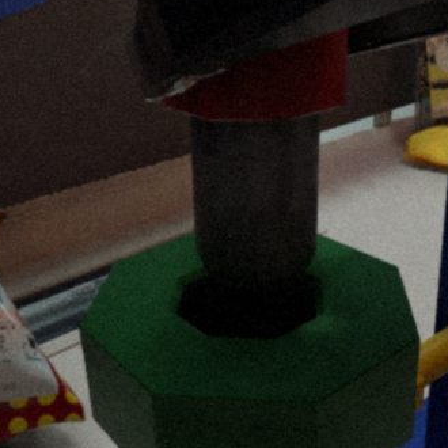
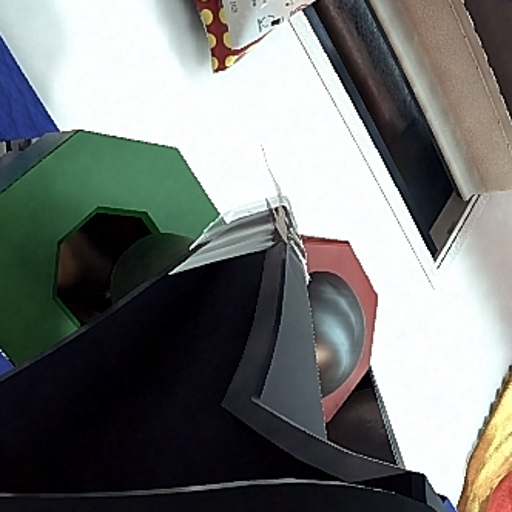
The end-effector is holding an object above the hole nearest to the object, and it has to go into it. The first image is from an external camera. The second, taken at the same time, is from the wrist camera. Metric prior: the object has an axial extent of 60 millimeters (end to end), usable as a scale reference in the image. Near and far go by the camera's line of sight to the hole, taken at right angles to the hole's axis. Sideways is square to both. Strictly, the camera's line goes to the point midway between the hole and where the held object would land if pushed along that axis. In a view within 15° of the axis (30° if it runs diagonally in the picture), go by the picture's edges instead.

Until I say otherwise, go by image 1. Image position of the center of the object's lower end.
(255, 266)
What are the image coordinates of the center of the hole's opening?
(245, 295)
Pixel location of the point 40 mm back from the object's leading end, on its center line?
(253, 78)
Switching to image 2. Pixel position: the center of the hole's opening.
(115, 273)
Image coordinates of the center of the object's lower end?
(150, 283)
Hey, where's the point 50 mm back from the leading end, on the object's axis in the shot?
(300, 335)
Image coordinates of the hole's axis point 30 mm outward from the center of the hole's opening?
(188, 299)
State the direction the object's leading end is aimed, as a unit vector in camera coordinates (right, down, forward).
[-0.66, 0.06, 0.75]
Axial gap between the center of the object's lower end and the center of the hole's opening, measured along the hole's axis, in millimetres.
2.2 mm
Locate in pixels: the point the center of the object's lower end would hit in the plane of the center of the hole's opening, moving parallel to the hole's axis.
(145, 281)
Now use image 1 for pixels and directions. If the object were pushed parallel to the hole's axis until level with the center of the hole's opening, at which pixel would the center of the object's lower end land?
(255, 276)
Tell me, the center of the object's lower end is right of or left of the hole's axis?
right
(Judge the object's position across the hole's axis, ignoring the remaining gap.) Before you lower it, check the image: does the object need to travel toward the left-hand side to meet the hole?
Yes
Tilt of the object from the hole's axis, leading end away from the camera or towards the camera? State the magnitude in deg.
away, 1°
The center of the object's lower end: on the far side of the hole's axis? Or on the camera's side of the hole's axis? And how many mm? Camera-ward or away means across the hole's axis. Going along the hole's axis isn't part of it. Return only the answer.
far side, 8.0 mm
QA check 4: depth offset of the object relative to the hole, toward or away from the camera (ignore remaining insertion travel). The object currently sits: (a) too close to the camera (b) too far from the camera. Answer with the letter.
b
